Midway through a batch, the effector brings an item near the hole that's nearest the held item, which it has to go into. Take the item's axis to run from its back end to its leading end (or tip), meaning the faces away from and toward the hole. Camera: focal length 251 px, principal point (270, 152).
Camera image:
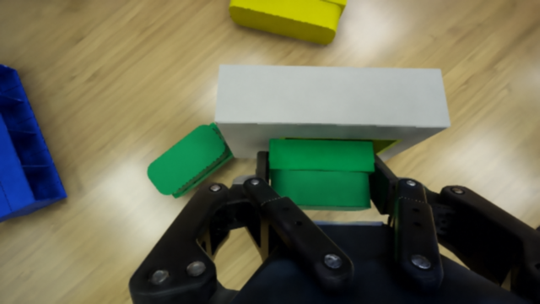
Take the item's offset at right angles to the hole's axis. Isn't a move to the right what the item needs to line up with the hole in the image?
Yes
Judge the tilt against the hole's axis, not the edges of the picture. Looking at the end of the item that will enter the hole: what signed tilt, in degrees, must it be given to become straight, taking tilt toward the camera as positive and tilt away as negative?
2°
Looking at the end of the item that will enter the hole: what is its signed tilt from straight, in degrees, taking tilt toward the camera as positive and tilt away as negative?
-2°
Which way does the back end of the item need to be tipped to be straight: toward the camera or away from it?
The back end needs to be tipped away from the camera.
